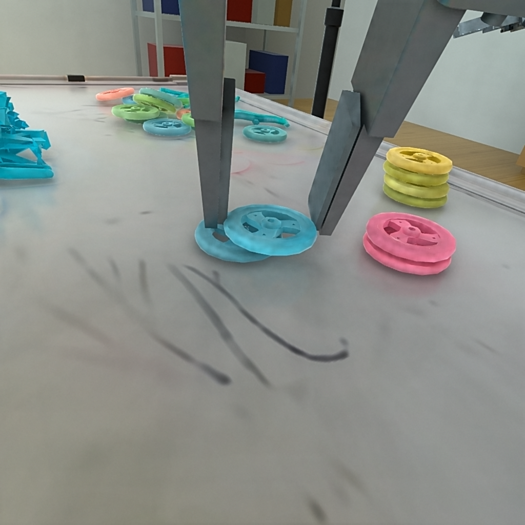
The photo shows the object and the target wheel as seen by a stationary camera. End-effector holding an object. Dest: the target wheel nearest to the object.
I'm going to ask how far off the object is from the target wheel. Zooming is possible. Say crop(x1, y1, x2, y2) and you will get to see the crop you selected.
crop(180, 120, 470, 410)
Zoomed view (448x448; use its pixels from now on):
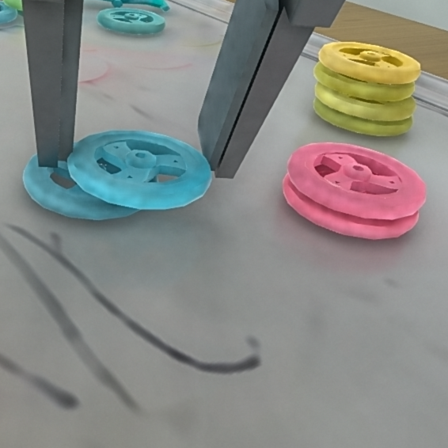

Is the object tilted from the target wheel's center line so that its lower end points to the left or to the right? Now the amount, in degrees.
1° left

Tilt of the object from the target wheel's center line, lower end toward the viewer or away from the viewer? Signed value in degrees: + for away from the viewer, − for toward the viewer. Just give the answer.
-1

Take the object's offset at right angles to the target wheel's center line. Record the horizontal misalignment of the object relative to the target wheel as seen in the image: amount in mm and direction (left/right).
10.2 mm right

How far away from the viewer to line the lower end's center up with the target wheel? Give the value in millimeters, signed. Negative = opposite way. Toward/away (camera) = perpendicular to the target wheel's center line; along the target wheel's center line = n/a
5.8

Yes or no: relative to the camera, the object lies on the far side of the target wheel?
No
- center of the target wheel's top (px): (92, 167)
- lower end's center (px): (138, 176)
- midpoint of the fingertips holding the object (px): (137, 143)
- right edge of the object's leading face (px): (207, 184)
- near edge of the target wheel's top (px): (86, 202)
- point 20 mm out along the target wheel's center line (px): (98, 81)
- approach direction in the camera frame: [-0.09, 0.83, 0.55]
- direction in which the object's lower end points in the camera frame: [-0.11, 0.84, 0.53]
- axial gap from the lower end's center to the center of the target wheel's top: 2.1 mm
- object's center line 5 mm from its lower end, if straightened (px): (140, 155)
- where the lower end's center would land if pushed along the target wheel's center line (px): (137, 184)
